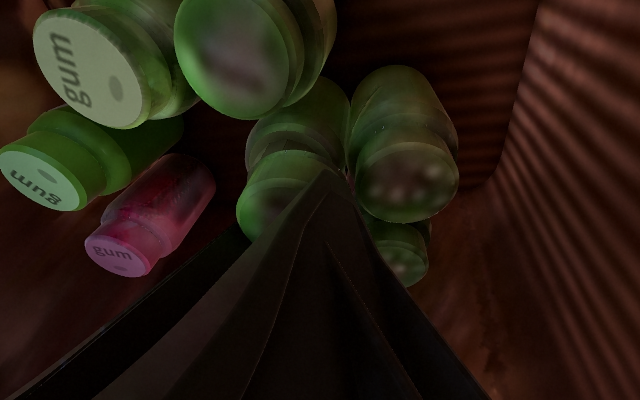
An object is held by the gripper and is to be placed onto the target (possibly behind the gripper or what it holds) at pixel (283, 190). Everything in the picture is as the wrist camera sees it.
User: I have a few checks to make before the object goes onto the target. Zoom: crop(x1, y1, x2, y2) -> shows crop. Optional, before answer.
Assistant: crop(220, 120, 400, 300)
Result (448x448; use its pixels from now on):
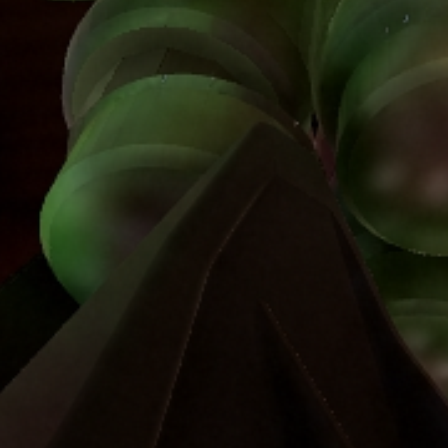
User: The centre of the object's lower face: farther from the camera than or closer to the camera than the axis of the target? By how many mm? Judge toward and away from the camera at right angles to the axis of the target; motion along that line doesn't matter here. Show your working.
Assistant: Leading end at (197, 188), target at (159, 174)
Gap along the axis ≈ 8.0 mm
Pushed straight on, it lands at (206, 157)
Its miss has a component of 31.7 px closer to the camera
Scale that way ≈ 4.77 px/mm
Offset = 31.7 / 4.77 = 6.6 mm
So: 6.6 mm closer
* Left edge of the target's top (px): (65, 142)
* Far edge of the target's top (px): (138, 239)
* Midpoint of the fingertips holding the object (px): (164, 207)
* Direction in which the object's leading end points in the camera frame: [0.12, -0.63, 0.76]
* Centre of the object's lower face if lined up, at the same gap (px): (147, 205)
